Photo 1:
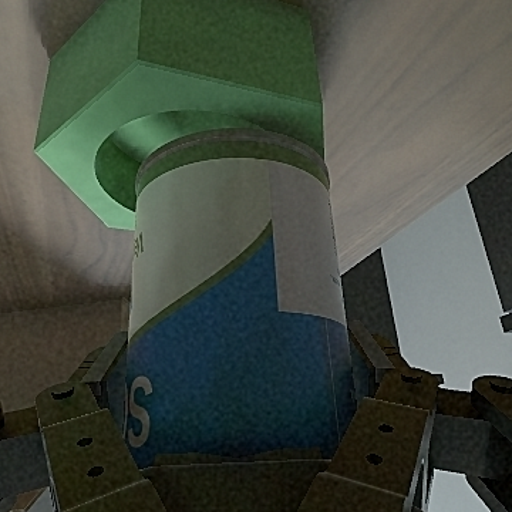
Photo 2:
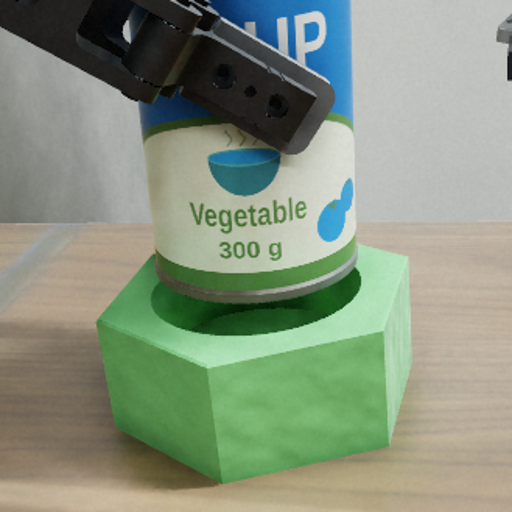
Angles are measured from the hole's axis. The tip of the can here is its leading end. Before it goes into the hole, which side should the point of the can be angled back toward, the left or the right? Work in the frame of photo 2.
It should be angled back toward the right.

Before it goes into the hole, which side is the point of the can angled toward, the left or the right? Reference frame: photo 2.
It's angled toward the left.

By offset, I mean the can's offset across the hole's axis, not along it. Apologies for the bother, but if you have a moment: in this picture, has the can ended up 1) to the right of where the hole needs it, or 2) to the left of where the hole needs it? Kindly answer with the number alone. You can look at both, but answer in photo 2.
1

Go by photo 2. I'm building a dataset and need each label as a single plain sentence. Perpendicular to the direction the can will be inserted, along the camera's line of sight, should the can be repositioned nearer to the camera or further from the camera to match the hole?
It should be repositioned nearer to the camera.
